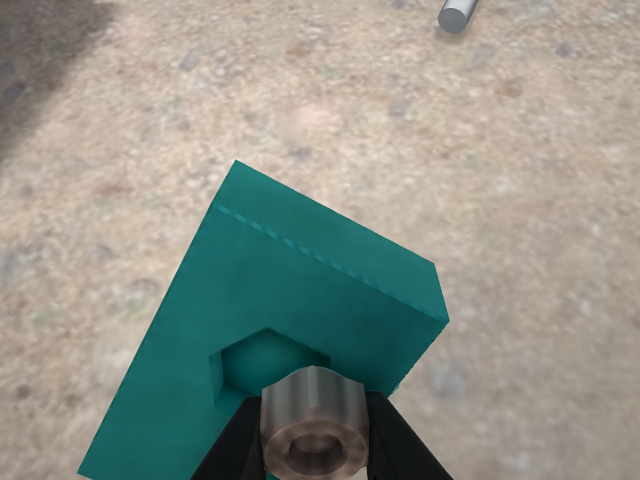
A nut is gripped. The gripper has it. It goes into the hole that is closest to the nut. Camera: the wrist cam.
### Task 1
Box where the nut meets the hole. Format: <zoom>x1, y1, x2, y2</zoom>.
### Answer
<zoom>140, 130, 490, 480</zoom>
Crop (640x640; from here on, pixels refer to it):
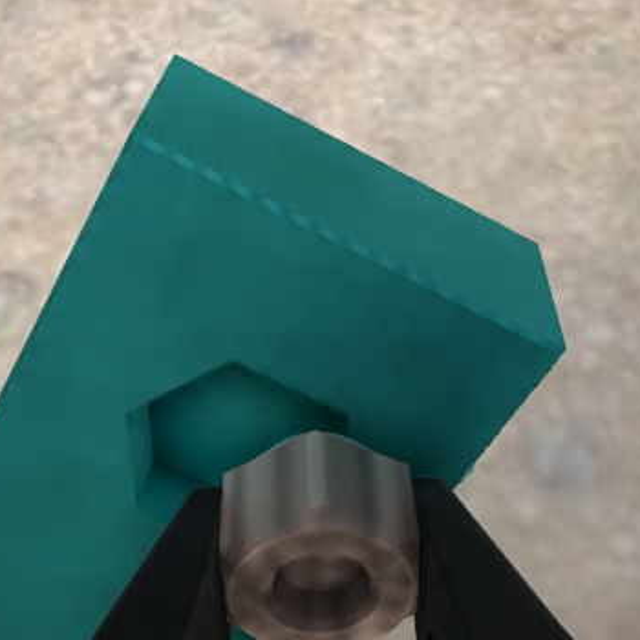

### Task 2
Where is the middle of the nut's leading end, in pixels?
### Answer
(316, 475)

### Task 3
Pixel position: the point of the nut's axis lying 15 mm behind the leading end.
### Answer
(321, 589)

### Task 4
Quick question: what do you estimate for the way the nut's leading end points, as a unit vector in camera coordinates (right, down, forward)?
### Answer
[-0.04, -0.52, 0.86]

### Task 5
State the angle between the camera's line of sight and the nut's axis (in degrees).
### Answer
46 degrees

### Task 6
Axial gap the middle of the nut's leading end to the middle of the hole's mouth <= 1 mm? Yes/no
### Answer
yes

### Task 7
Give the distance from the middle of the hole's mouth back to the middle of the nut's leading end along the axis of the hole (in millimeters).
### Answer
1 mm

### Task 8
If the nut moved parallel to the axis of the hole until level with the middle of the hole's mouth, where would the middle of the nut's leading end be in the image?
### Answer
(316, 470)

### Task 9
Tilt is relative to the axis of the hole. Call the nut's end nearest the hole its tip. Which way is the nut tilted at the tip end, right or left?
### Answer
Left

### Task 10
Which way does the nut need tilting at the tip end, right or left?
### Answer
Right

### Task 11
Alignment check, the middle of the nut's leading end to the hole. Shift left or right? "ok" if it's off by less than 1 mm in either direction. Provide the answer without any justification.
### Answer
left

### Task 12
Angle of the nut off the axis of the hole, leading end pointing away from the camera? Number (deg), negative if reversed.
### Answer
-4
